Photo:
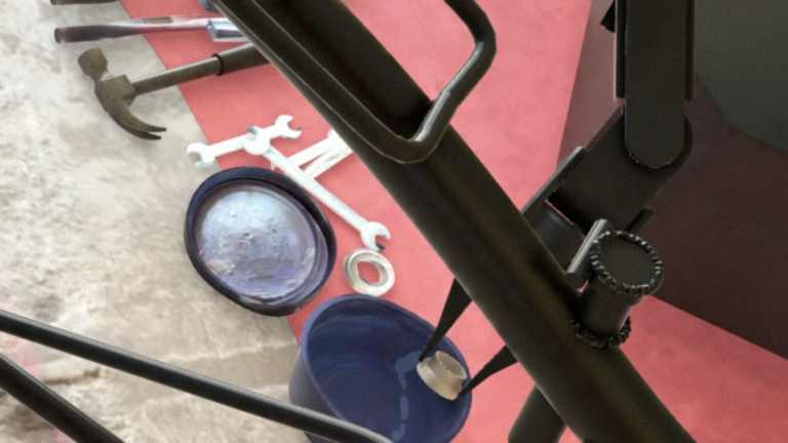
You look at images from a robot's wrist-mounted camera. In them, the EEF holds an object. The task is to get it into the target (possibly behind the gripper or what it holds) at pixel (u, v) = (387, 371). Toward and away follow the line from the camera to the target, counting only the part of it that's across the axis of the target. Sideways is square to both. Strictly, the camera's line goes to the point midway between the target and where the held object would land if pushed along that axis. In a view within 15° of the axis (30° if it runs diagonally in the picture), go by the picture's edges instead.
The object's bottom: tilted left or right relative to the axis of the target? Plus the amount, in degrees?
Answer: 2° left
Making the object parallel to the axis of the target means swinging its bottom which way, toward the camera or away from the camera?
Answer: Away
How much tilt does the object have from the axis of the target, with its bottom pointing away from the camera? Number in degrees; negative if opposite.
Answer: -30
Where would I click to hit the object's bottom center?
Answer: [436, 381]
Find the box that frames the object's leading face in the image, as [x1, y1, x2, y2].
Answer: [416, 364, 456, 399]
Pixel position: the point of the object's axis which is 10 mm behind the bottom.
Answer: [444, 372]
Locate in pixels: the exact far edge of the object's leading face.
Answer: [441, 375]
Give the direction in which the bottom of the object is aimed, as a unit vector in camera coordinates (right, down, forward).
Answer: [-0.62, 0.73, 0.29]
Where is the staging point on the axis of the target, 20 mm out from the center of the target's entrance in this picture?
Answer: [397, 358]
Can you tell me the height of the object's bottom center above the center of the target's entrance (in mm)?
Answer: 20.5
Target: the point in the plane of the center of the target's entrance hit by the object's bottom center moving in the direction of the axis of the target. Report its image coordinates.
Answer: [425, 395]
